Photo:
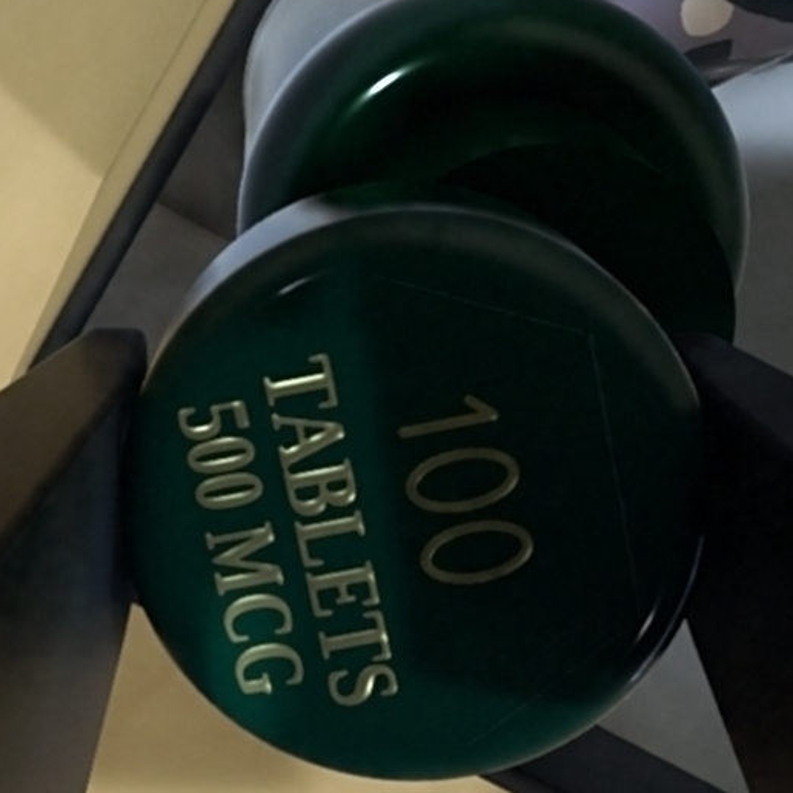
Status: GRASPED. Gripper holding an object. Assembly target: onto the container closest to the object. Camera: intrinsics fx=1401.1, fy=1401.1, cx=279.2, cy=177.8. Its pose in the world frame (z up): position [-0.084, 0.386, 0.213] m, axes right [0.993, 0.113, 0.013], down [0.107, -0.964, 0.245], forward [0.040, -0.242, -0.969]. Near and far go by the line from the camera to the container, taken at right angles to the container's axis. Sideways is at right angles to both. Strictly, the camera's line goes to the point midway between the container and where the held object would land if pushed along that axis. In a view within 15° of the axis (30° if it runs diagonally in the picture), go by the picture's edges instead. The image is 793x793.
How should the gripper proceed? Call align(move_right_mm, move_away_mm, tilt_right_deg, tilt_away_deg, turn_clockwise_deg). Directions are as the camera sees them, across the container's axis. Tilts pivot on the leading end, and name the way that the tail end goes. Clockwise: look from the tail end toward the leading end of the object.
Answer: align(13.7, -1.3, -1, 6, 0)
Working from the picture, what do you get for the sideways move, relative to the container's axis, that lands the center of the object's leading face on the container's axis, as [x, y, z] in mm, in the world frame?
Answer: [11.5, 7.5, 0.0]
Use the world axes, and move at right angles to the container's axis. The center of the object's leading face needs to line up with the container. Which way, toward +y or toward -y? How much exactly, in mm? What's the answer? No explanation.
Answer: +y, 8 mm
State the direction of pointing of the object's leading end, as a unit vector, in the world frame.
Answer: [0.03, -0.10, -0.99]
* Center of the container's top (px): x=545, y=329
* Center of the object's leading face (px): x=398, y=428
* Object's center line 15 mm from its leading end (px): x=415, y=498
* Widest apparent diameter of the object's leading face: 506 px
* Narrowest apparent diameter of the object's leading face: 484 px
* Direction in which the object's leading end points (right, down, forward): [0.01, -0.14, 0.99]
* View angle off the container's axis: 23°
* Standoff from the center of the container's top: 5 mm
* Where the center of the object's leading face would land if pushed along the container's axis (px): x=392, y=400
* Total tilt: 6°
